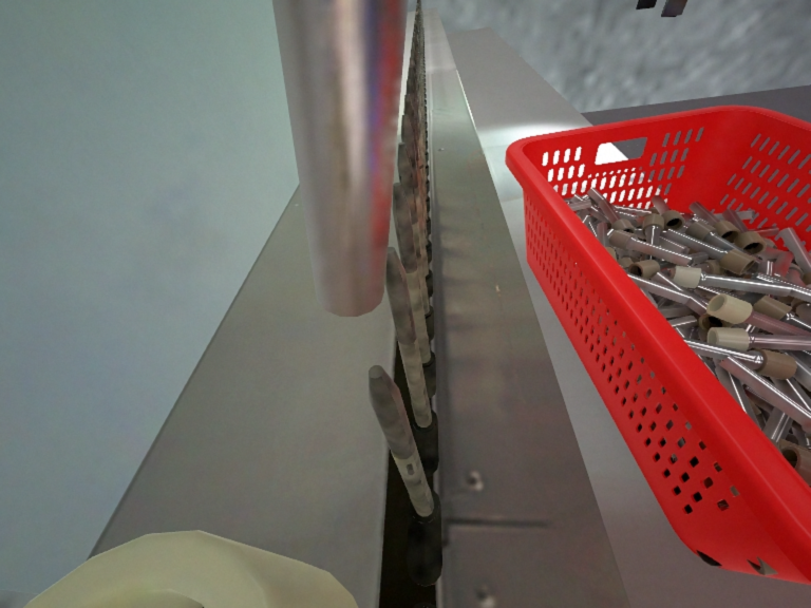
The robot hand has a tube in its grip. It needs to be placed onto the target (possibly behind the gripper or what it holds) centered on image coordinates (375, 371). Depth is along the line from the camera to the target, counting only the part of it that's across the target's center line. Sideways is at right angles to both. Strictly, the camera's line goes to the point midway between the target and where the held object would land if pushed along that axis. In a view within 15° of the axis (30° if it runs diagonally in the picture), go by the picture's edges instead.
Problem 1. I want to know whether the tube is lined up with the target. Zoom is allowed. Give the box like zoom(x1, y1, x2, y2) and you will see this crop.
zoom(130, 130, 480, 480)
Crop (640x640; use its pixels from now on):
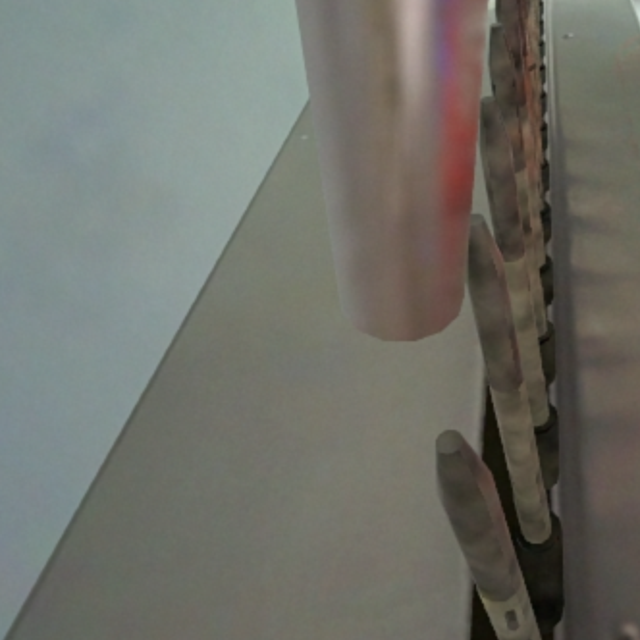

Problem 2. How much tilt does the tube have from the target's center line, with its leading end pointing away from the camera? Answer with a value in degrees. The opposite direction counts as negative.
6.8

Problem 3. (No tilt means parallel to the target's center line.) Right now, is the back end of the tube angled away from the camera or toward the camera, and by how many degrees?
Toward the camera, 6.8 degrees

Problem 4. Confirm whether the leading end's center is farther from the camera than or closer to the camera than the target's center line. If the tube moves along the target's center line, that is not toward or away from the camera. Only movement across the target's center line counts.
Closer

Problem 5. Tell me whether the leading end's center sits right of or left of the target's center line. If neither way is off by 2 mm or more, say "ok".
ok

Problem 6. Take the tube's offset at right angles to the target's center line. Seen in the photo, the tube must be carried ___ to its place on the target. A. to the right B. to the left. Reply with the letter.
B

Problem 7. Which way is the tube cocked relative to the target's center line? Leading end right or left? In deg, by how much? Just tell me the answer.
11.8° left

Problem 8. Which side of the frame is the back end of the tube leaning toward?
Right

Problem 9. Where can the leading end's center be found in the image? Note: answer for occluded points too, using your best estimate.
(402, 294)

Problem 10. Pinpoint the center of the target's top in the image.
(449, 441)

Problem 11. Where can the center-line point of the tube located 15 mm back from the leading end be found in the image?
(398, 163)

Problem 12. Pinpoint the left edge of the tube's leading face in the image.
(339, 306)

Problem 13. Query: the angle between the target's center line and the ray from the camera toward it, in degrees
34.1

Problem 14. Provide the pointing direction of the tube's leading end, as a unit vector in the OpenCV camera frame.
[-0.11, 0.66, 0.74]

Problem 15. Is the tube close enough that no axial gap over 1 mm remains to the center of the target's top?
No

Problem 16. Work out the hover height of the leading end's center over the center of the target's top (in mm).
31

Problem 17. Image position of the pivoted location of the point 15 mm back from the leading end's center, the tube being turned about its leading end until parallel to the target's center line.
(355, 159)

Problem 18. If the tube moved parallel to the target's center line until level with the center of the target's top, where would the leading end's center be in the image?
(459, 457)
